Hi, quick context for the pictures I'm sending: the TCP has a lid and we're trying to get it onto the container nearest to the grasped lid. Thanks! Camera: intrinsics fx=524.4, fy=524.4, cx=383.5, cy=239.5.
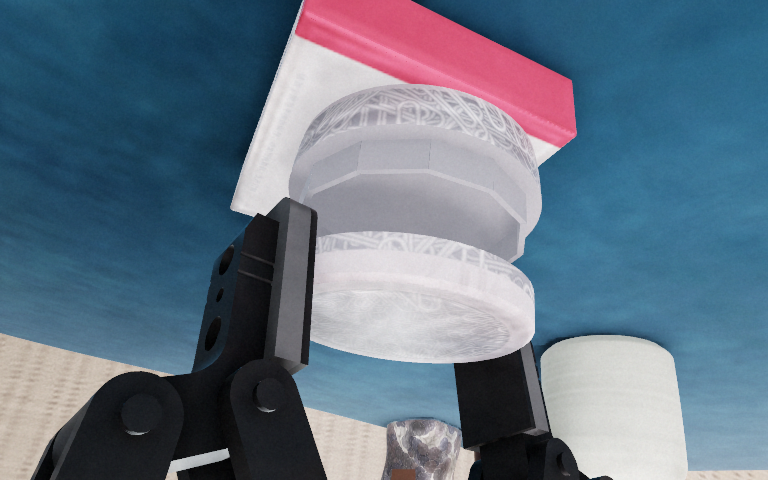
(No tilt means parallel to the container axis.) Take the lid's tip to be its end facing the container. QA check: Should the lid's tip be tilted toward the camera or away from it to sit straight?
The tip should be tilted 2.8° away from the camera.
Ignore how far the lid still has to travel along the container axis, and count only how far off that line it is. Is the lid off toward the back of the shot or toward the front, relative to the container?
Toward the back
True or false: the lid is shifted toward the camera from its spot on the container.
False
